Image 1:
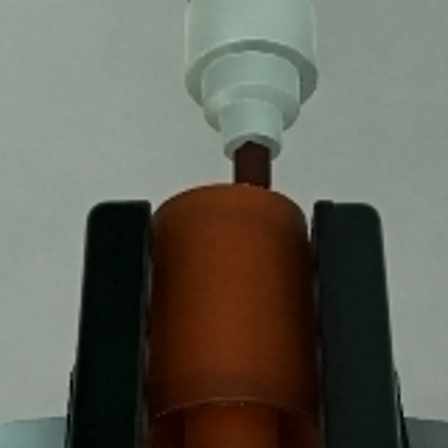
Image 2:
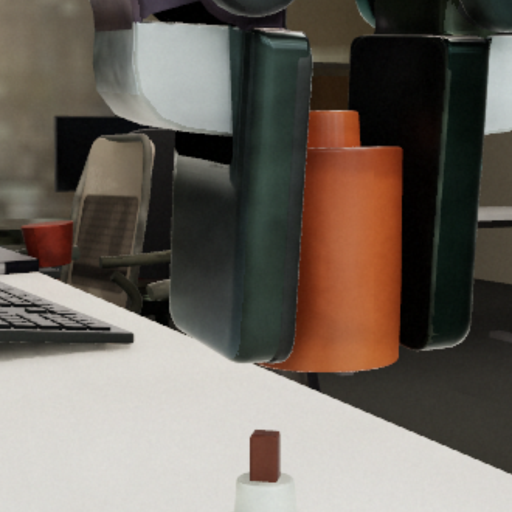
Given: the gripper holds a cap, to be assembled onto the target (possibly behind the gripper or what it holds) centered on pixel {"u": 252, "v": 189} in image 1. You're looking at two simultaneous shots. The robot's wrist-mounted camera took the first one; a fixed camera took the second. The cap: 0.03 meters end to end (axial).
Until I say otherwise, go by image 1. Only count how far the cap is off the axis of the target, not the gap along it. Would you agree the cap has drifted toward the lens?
Yes
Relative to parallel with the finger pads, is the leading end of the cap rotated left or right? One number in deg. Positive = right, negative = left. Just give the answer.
-1
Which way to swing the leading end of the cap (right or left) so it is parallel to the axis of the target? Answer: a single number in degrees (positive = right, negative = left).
1
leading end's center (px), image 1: (228, 224)
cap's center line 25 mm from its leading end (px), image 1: (231, 431)
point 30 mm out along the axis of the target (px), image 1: (255, 413)
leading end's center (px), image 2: (323, 358)
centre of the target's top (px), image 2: (265, 432)
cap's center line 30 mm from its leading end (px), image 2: (320, 113)
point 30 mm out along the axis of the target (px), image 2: (264, 203)
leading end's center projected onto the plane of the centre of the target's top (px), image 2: (323, 448)
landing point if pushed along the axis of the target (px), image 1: (228, 145)
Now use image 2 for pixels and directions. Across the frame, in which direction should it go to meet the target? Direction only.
left
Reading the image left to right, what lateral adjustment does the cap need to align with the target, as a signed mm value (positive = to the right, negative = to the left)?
-7.4 mm
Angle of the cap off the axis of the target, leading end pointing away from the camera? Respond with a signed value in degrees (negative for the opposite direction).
0
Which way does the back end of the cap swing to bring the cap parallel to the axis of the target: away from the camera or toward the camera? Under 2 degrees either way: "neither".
neither
